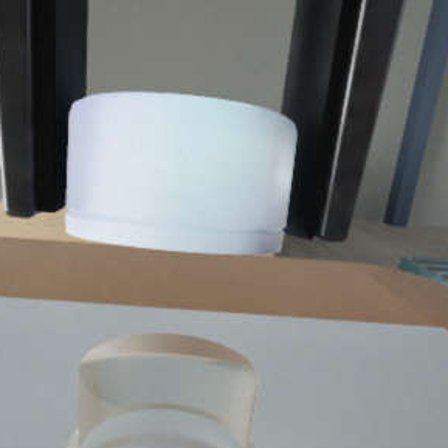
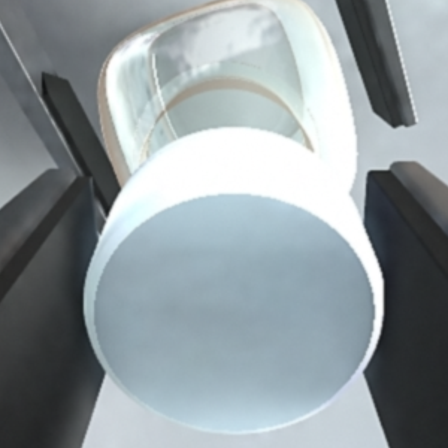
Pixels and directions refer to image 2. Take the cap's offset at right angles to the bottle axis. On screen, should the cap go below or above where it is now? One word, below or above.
above

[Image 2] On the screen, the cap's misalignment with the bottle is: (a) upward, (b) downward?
(b) downward

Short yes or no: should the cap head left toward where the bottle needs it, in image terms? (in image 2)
Yes

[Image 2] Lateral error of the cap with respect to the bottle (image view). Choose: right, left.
Right

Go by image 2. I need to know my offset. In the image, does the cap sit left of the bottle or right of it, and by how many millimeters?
Right of it, 0.7 mm

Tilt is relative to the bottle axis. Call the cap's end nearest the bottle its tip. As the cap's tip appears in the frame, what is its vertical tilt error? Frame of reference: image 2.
Tip tilted up

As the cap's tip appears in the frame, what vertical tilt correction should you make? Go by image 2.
Tip tilted down

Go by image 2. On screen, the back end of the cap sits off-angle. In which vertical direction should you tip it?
Up
